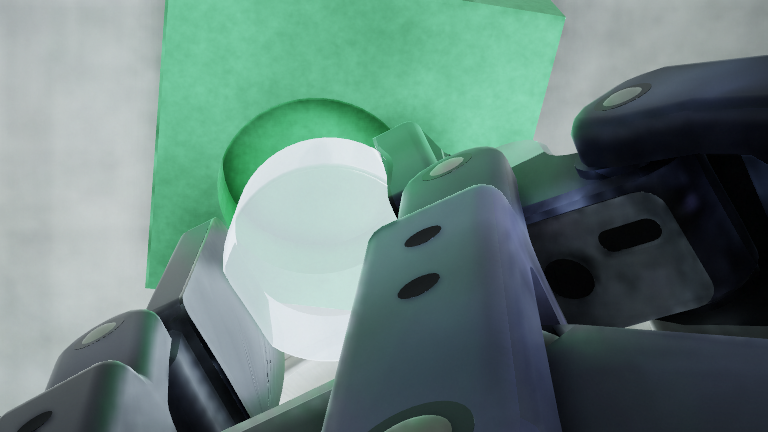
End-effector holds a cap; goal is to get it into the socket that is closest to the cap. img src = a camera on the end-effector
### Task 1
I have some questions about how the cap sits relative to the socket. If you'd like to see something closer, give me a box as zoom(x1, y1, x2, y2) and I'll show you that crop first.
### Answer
zoom(180, 42, 570, 432)
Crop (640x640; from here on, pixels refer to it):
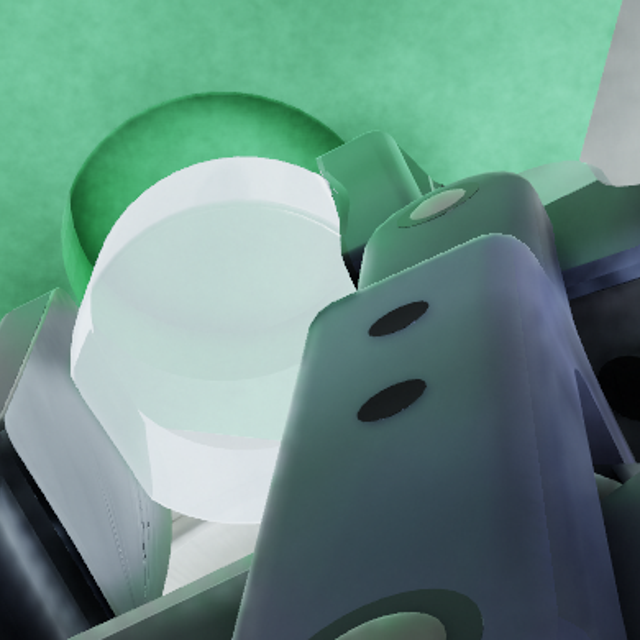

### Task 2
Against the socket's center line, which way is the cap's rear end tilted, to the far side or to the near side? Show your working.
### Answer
If it were straight, the cap would be seen about 28° from end-on
It's seen about 17° from end-on
Its rear end leans 28 - 17 = 11° to the near side, so its leading end points to the far side
Answer: Near side

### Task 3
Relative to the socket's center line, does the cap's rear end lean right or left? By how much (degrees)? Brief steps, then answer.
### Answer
Leading end at (245, 307)
10 mm back along its center line: (244, 340)
If it were straight, that would be at (247, 360)
The difference has a component of 1.8 px left
At about 11.09 px/mm, that's 1.8 / 11.09 = 0.2 mm
Its rear end leans asin(0.2 / 10) = 1° that way, so its leading end points right
Answer: 1 degree left

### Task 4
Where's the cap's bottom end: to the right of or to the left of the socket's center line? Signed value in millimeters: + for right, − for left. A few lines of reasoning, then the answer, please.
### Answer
Leading end at (245, 307), socket at (223, 243)
Gap along the axis ≈ 14.6 mm
Pushed straight in, it lands at (242, 241)
Its miss has a component of 18.6 px right
Scale that way ≈ 9.55 px/mm
Offset = 18.6 / 9.55 = 1.9 mm
Answer: 1.9

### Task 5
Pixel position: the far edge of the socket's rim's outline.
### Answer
(228, 381)

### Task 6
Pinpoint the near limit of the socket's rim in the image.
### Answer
(219, 91)

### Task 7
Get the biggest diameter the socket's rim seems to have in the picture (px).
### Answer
322

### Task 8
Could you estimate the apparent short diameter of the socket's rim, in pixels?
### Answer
287

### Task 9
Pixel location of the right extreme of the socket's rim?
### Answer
(383, 239)

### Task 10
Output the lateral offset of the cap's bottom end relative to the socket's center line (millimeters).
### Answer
2.0
